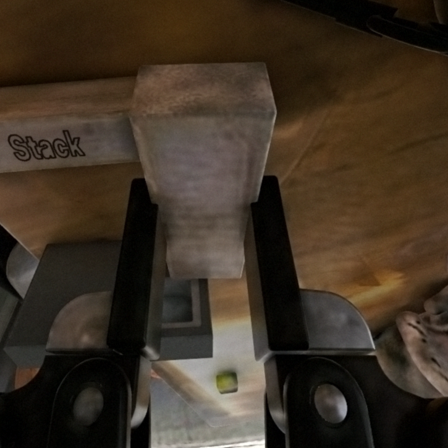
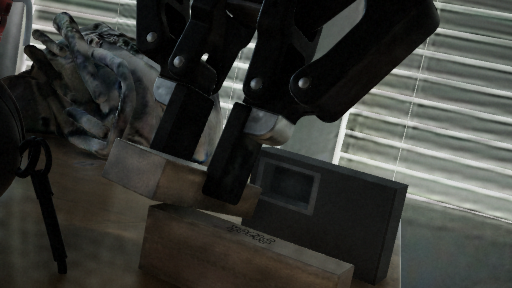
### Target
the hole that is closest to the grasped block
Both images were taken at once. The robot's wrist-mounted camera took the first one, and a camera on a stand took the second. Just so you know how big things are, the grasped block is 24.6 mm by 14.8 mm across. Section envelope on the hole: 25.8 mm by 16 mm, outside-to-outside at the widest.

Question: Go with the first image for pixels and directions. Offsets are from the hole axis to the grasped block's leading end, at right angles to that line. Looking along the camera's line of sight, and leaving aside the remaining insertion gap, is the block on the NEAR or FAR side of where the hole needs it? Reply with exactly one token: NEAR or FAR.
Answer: FAR
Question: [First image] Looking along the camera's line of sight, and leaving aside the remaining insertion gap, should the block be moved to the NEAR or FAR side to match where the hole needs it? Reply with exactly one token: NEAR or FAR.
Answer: NEAR
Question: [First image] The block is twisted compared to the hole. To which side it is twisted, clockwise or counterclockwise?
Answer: Clockwise
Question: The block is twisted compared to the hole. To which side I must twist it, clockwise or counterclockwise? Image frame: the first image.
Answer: Counterclockwise
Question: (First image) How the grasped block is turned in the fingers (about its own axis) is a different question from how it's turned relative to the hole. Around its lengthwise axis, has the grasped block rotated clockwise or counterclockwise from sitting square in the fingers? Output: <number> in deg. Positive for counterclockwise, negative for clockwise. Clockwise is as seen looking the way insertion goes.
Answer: 0
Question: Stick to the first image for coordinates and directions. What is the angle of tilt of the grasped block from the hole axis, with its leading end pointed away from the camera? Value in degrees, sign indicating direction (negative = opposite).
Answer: 14
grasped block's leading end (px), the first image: (205, 258)
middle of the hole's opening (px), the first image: (156, 301)
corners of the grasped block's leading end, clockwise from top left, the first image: (172, 239), (237, 239), (241, 278), (170, 278)
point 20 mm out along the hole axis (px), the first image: (149, 267)
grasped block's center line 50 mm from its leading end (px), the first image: (203, 173)
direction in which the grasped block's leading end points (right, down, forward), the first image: [0.04, 0.65, 0.76]
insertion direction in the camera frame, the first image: [0.04, 0.81, 0.59]
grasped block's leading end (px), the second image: (234, 194)
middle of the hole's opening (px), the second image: (285, 185)
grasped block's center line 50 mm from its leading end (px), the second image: (173, 178)
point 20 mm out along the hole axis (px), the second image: (264, 189)
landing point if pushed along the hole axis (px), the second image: (248, 192)
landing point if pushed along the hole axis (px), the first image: (205, 277)
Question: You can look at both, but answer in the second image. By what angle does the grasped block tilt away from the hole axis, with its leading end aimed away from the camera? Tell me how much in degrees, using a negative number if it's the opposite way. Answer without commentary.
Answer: 7
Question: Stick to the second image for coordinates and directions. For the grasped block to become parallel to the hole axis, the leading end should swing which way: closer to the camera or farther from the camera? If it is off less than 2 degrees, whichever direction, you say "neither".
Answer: closer
